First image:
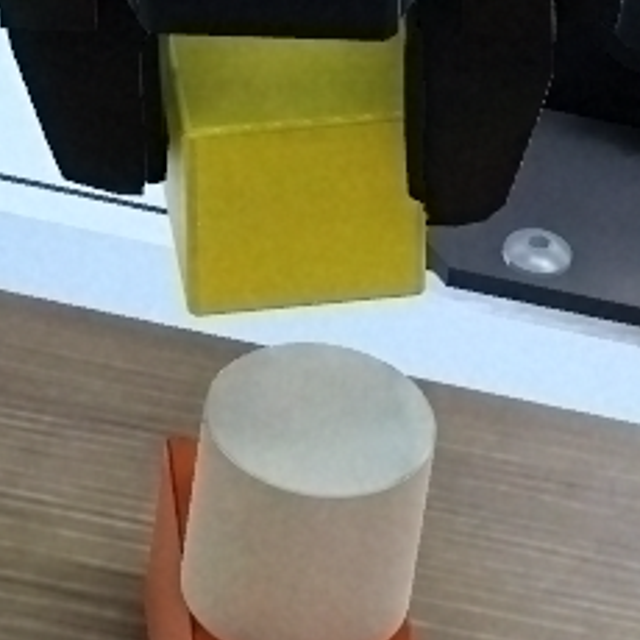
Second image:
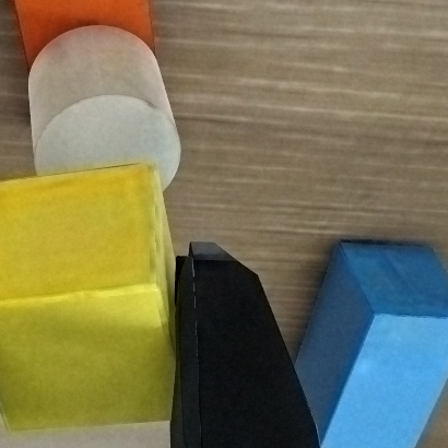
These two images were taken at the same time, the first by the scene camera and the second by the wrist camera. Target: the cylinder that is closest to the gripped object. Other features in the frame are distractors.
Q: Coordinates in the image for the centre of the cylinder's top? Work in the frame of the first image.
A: x=321, y=416

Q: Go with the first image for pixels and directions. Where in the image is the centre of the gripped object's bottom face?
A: x=291, y=232

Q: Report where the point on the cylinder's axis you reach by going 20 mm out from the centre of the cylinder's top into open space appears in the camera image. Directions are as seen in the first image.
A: x=340, y=296

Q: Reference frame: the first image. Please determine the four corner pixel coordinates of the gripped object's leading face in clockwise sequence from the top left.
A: x=158, y=167, x=390, y=146, x=427, y=297, x=188, y=320

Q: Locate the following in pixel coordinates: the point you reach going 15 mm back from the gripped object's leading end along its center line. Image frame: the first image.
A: x=290, y=137

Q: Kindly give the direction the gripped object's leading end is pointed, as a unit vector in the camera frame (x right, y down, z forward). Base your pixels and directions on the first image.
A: [-0.04, 0.71, 0.70]

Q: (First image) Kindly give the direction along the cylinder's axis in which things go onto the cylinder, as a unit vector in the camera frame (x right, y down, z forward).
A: [-0.16, 0.72, 0.67]

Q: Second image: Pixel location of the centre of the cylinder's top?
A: x=108, y=158

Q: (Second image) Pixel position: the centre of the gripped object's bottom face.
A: x=84, y=235

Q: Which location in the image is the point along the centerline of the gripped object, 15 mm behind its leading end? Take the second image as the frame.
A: x=82, y=297

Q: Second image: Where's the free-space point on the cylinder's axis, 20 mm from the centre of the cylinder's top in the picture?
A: x=120, y=221

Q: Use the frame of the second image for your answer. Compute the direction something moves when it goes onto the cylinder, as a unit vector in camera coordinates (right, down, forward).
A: [-0.04, -0.52, 0.86]

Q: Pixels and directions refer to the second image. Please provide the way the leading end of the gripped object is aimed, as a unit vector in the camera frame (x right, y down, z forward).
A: [0.08, -0.54, 0.84]

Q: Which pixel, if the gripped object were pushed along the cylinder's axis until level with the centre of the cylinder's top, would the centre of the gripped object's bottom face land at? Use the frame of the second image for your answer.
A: x=72, y=147

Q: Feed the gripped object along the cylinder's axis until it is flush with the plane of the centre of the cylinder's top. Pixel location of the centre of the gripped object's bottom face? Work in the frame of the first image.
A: x=267, y=394

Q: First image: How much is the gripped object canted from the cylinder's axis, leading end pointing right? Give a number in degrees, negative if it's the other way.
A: 7

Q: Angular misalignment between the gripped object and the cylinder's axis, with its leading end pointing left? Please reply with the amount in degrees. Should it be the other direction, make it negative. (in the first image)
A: -7

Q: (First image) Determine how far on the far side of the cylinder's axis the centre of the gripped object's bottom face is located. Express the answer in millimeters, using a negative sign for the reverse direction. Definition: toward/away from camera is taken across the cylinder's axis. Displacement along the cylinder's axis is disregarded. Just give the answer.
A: 3

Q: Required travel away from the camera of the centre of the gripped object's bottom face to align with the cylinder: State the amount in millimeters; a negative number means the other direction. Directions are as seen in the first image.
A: -3

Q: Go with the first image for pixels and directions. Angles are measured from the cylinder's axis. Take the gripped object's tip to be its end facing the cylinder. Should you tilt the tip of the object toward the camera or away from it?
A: toward

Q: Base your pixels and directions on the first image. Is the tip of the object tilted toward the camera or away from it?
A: away

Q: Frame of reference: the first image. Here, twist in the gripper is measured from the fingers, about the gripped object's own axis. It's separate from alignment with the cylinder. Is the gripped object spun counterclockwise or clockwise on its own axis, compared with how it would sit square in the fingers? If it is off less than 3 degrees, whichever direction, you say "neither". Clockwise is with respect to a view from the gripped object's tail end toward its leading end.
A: counterclockwise

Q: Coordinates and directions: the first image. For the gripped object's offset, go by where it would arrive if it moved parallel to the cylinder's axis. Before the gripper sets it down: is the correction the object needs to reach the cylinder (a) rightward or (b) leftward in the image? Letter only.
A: a

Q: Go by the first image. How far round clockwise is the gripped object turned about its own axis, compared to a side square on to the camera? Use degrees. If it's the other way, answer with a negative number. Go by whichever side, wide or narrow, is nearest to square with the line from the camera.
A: -8

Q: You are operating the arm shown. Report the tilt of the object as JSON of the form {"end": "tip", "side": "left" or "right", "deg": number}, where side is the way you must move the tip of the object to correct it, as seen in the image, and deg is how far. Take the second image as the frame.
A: {"end": "tip", "side": "left", "deg": 7}

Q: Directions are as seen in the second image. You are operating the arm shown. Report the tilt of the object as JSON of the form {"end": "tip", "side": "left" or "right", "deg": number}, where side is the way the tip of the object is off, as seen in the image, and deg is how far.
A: {"end": "tip", "side": "right", "deg": 7}
